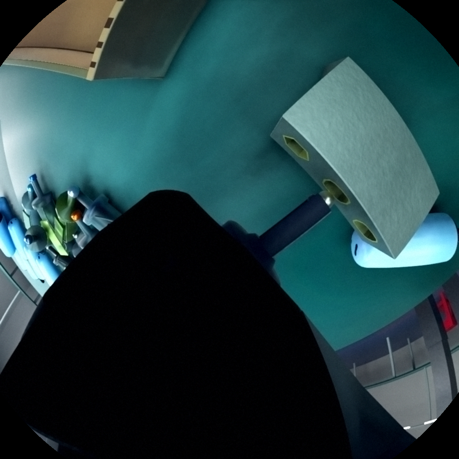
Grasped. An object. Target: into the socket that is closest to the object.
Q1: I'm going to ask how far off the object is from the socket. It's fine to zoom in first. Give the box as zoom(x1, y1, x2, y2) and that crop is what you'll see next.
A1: zoom(260, 170, 370, 280)
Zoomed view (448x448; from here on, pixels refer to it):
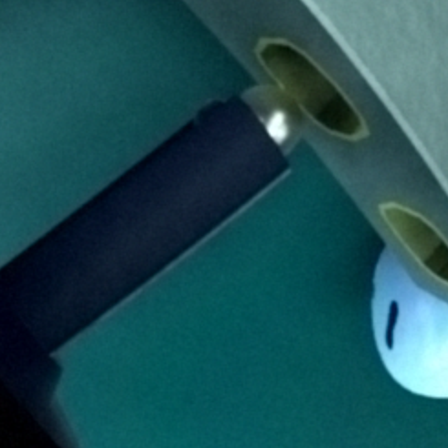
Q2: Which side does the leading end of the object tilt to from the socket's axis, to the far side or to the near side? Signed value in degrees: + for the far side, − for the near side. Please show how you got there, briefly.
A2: If it were straight, the object would be seen about 74° from end-on
It's seen about 71° from end-on
Its back end leans 74 - 71 = 3° to the near side, so its leading end points to the far side
=> 3
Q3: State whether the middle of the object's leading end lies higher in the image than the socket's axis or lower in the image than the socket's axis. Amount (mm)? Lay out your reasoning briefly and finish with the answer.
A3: Leading end at (293, 100), socket at (309, 89)
Gap along the axis ≈ 2.1 mm
Pushed straight in, it lands at (306, 85)
Its miss has a component of 5.0 px toward the top of the picture
Scale that way ≈ 9.93 px/mm
Offset = 5.0 / 9.93 = 0.5 mm
=> higher, 0.5 mm
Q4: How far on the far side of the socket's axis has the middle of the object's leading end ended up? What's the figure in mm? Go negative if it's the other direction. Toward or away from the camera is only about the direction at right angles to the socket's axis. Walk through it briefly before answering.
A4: Leading end at (293, 100), socket at (309, 89)
Gap along the axis ≈ 2.1 mm
Pushed straight in, it lands at (306, 85)
Its miss has a component of 0.6 px to the near side
Scale that way ≈ 2.8 px/mm
Offset = 0.6 / 2.8 = 0.2 mm
=> -0.2
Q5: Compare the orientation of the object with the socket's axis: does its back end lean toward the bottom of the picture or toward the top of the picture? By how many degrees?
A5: up, 8 degrees
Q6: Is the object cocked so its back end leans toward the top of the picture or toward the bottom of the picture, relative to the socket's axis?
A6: up
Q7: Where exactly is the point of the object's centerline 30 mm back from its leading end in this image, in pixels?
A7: (62, 283)
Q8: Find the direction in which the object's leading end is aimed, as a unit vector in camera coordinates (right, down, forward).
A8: [0.77, -0.61, -0.20]
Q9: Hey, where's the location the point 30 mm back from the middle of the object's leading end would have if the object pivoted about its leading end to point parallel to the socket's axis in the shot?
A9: (89, 312)
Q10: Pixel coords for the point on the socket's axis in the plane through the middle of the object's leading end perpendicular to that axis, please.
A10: (297, 103)
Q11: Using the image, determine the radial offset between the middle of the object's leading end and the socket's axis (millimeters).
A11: 0.5 mm
